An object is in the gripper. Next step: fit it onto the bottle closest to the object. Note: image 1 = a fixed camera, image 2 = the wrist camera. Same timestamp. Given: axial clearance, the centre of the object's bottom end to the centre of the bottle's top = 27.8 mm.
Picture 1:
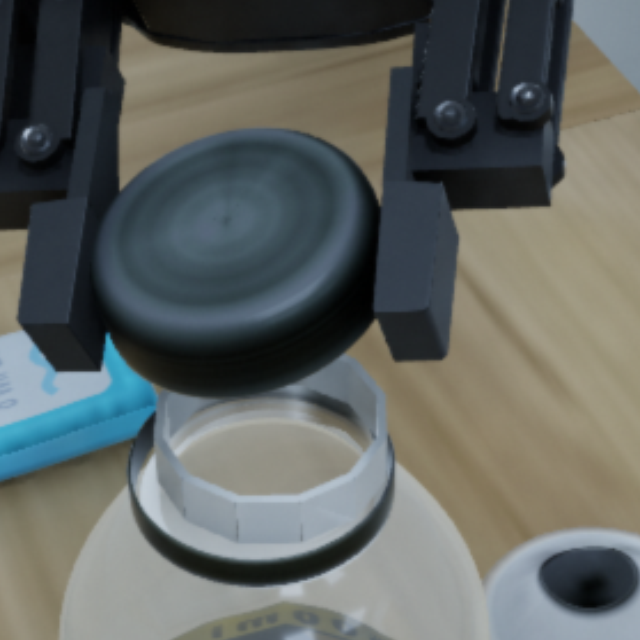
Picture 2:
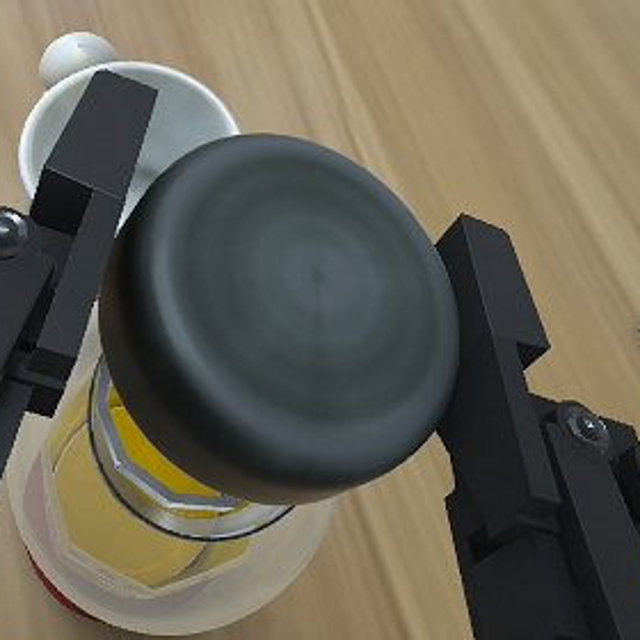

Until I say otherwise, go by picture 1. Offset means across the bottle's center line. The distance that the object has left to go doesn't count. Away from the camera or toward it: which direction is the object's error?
Toward the camera.
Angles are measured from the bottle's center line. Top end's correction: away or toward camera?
away
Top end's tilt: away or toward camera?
toward
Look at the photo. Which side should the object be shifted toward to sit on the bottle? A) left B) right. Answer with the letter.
B
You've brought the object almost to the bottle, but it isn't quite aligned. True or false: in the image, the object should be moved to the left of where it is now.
False
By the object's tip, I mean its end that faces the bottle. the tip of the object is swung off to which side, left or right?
right
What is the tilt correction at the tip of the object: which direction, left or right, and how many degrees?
Left, 13°
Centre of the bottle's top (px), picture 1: [269, 416]
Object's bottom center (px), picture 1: [250, 284]
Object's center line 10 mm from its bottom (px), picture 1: [231, 235]
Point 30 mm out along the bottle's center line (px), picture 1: [263, 264]
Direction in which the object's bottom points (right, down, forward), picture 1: [0.23, 0.67, 0.71]
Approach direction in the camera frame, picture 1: [0.01, 0.76, 0.65]
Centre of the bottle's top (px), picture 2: [215, 382]
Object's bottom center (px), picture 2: [266, 320]
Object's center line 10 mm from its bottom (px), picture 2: [305, 288]
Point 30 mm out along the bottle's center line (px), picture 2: [254, 327]
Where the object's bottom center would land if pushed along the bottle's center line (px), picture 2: [228, 372]
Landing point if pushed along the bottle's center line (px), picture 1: [256, 424]
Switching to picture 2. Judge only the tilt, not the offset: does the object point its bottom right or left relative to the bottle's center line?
Left
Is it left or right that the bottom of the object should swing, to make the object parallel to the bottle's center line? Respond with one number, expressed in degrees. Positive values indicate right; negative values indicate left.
13
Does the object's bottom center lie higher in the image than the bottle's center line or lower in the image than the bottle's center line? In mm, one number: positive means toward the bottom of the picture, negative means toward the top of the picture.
-1.6
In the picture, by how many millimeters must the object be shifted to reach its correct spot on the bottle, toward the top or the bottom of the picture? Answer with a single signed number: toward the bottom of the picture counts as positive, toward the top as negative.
+1.6 mm
